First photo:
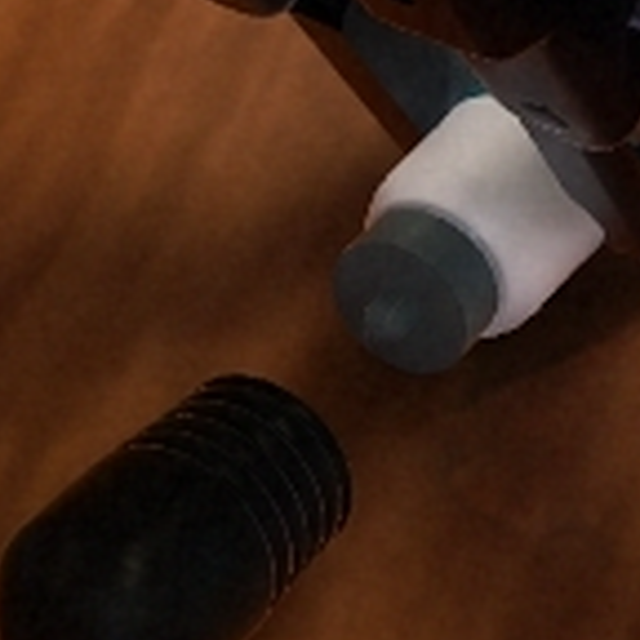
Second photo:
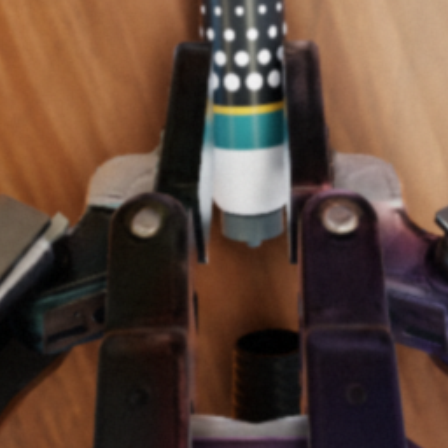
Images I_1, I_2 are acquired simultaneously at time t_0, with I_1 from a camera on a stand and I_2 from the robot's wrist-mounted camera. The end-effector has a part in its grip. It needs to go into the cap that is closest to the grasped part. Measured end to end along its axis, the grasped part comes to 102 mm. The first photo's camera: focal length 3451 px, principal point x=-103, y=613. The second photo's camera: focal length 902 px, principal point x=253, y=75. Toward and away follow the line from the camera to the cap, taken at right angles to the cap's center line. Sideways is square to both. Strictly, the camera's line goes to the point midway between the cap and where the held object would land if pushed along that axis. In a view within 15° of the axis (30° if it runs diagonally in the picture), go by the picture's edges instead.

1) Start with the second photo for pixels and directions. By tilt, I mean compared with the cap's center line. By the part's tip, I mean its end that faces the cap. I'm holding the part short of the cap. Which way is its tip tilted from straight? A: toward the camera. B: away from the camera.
B

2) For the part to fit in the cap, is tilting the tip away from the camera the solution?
No

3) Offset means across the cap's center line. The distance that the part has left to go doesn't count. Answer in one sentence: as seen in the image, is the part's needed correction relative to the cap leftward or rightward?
Its needed correction is rightward.

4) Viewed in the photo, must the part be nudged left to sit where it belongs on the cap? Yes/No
No

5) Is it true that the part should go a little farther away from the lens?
No

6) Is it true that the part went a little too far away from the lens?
Yes
